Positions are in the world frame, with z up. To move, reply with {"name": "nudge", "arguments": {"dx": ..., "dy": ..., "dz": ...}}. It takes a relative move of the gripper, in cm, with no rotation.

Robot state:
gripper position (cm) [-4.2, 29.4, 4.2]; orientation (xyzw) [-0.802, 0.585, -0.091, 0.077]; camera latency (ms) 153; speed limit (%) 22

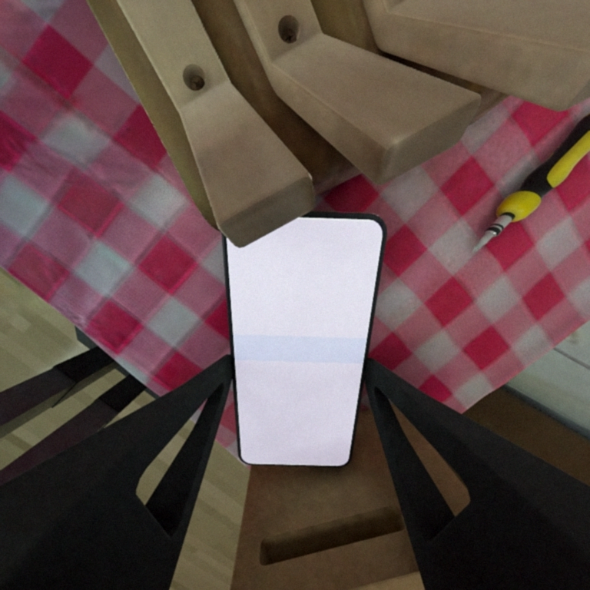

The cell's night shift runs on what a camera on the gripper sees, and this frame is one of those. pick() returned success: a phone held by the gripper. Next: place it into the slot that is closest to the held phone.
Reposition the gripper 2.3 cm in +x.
{"name": "nudge", "arguments": {"dx": 2.3, "dy": 0.0, "dz": 0.0}}
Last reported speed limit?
22%
